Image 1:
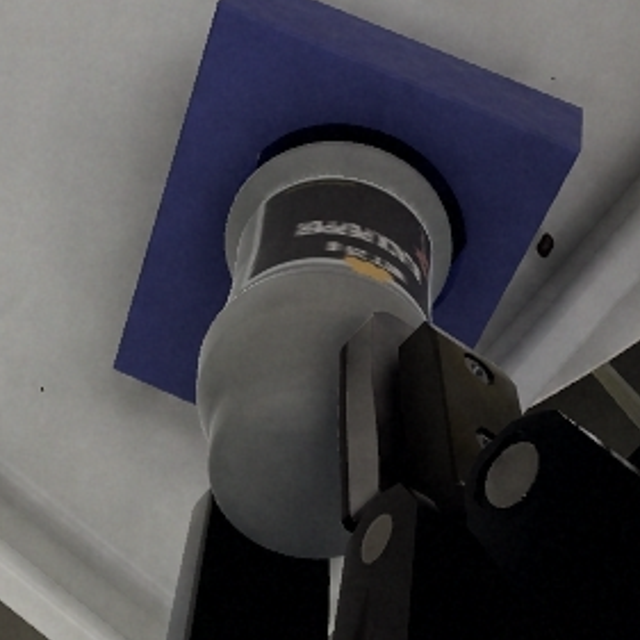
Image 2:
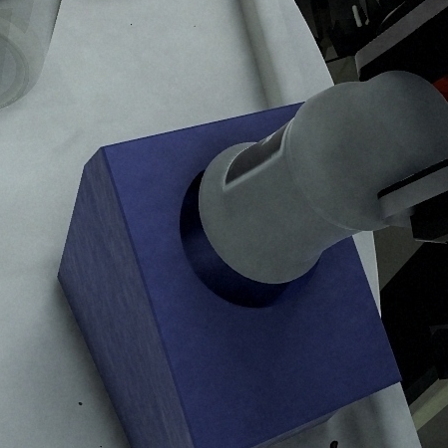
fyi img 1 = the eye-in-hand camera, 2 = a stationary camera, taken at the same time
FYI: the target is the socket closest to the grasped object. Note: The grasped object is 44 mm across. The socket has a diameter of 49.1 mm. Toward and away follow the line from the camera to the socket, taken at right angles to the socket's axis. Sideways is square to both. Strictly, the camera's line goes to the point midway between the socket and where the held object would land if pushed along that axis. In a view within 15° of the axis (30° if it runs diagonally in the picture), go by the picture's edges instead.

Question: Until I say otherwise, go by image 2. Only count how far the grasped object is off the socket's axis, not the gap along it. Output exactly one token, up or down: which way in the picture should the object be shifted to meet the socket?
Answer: down
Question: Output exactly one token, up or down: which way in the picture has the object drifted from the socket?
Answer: up
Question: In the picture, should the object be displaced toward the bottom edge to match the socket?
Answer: Yes
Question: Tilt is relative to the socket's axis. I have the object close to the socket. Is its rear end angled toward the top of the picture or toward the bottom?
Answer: Top
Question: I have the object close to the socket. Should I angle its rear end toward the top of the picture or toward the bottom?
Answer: Bottom
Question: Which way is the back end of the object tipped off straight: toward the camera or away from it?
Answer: The back end is tipped away from the camera.
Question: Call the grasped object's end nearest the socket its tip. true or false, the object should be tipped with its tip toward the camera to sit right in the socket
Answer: false
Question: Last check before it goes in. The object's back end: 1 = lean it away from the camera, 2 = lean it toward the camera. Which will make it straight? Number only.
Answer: 2
